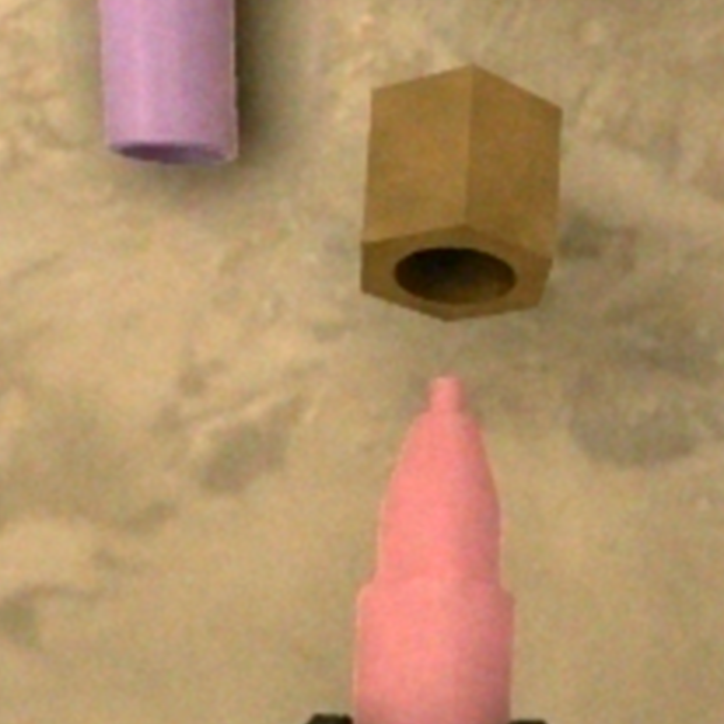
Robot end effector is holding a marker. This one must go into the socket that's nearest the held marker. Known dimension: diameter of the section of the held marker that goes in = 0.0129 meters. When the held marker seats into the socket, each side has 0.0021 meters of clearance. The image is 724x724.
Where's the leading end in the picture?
(448, 377)
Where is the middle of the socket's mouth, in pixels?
(454, 277)
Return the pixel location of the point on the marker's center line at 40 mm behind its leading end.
(434, 669)
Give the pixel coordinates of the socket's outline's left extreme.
(392, 273)
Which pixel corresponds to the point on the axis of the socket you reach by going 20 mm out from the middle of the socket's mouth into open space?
(447, 414)
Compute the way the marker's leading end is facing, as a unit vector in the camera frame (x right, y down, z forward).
[0.04, -0.97, 0.24]
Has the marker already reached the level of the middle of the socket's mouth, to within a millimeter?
No
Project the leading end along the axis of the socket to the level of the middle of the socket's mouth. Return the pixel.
(455, 260)
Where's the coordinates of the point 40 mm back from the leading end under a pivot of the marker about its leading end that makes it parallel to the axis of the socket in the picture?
(432, 674)
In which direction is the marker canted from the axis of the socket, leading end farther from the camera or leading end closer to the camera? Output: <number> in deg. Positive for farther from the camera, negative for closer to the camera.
5
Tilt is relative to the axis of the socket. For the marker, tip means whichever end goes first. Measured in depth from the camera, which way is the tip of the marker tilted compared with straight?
Away from the camera
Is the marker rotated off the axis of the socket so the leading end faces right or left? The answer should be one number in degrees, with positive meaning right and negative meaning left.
0
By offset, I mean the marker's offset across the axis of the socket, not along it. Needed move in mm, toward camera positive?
-4.8 mm
